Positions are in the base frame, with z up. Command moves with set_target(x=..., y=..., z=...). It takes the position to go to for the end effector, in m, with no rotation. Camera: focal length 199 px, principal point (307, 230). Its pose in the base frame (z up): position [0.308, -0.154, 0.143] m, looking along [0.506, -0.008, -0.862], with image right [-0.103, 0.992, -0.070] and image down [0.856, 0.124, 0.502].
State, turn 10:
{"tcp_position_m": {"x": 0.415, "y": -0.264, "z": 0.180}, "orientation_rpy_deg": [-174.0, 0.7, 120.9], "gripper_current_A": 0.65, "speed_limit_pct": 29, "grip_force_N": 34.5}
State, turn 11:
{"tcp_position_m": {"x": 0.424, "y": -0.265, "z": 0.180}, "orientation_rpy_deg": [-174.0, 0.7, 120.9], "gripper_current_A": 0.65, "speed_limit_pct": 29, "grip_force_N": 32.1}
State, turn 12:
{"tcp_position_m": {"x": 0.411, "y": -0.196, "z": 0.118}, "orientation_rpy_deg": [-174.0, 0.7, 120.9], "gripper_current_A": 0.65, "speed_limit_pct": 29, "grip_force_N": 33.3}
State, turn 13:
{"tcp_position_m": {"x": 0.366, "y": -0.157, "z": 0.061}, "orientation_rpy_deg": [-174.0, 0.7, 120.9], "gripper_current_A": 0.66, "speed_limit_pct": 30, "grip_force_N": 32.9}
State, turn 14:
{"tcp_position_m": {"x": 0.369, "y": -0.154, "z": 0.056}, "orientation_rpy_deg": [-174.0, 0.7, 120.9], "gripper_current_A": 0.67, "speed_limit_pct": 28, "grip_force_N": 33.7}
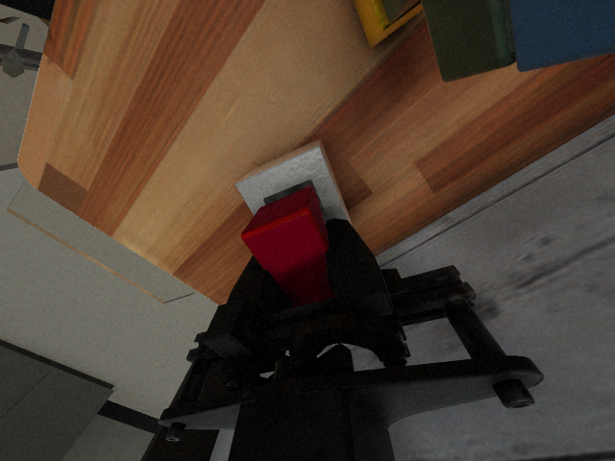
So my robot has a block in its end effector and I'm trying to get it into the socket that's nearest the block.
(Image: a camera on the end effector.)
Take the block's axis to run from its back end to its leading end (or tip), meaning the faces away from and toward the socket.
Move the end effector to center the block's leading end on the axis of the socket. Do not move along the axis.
set_target(x=0.372, y=-0.156, z=0.056)
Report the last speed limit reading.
28%
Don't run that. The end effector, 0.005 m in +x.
set_target(x=0.374, y=-0.154, z=0.056)
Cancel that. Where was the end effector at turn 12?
{"x": 0.411, "y": -0.196, "z": 0.118}
